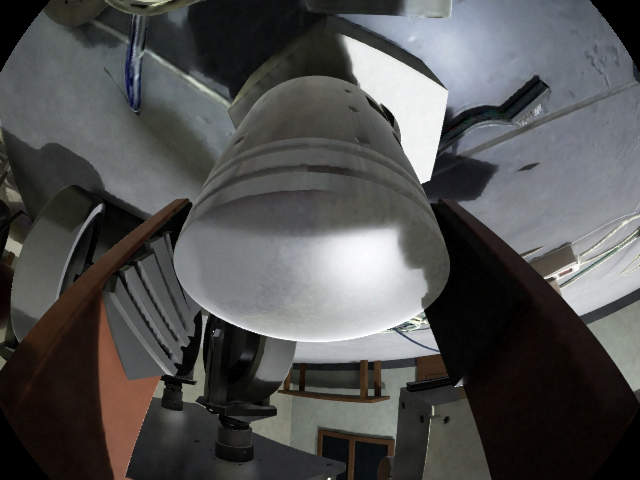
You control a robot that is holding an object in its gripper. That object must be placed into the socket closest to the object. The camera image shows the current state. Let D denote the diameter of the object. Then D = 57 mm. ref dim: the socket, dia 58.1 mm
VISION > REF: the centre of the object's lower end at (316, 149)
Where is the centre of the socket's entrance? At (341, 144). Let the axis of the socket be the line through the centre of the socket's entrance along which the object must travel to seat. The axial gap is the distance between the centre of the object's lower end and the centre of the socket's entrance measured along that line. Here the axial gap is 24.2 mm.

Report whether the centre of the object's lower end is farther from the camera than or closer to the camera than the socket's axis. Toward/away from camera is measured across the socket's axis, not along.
closer
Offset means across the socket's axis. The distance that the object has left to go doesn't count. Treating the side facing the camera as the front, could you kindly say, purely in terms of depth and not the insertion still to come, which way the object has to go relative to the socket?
Toward the back
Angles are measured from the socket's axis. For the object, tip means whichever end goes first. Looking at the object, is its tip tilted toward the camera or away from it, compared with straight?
away
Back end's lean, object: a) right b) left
a
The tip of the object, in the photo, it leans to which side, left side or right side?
left
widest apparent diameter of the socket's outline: 119 px
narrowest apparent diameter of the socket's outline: 93 px
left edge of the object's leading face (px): (242, 153)
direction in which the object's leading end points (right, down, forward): [0.01, -0.77, 0.64]
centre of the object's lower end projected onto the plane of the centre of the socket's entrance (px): (318, 116)
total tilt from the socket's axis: 9°
